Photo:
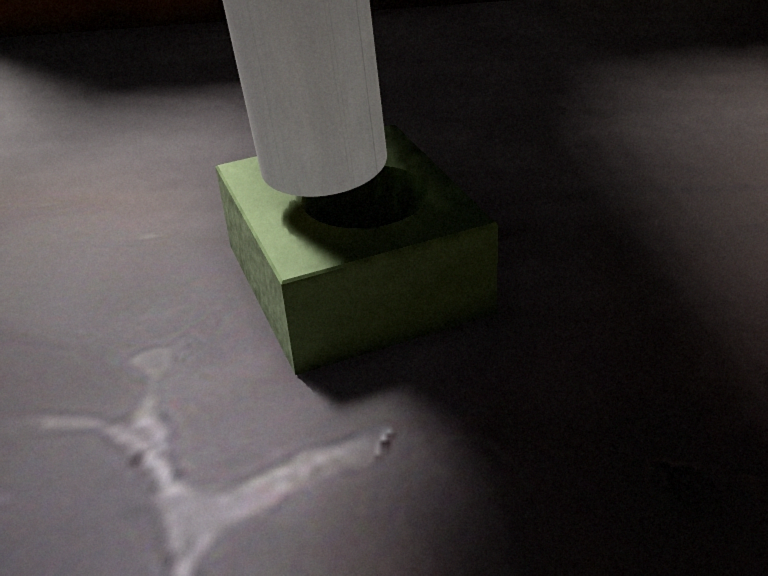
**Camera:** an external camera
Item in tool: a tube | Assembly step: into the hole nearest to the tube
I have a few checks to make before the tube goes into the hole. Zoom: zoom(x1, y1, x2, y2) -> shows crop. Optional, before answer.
zoom(210, 0, 570, 360)
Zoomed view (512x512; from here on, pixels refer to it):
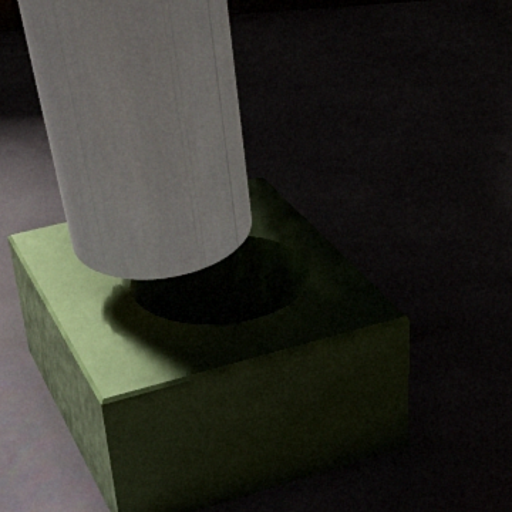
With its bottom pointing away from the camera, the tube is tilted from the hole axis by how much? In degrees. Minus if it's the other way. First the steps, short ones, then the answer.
Bottom at (161, 229)
30 mm back along its center line: (131, 51)
If it were straight, that would be at (141, 45)
The difference has a component of 4.4 px towards the camera
At about 2.31 px/mm, that's 4.4 / 2.31 = 1.9 mm
Its tail end leans asin(1.9 / 30) = 4° that way, so its bottom points away from the camera
So: 4
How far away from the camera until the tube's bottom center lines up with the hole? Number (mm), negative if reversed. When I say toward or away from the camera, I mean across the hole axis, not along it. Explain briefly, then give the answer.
Bottom at (161, 229), hole at (220, 277)
Gap along the axis ≈ 10.6 mm
Pushed straight in, it lands at (168, 286)
Its miss has a component of 4.6 px towards the camera
Scale that way ≈ 2.96 px/mm
Offset = 4.6 / 2.96 = 1.6 mm
So: 1.6
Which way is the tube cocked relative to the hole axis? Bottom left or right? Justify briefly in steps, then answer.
Bottom at (161, 229)
30 mm back along its center line: (131, 51)
If it were straight, that would be at (141, 45)
The difference has a component of 9.3 px left
At about 6.86 px/mm, that's 9.3 / 6.86 = 1.4 mm
Its tail end leans asin(1.4 / 30) = 3° that way, so its bottom points right
So: right
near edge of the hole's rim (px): (226, 323)
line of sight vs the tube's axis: 60°
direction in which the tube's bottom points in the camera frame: [0.10, 0.77, 0.63]
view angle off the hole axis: 61°
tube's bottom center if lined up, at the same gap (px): (215, 219)
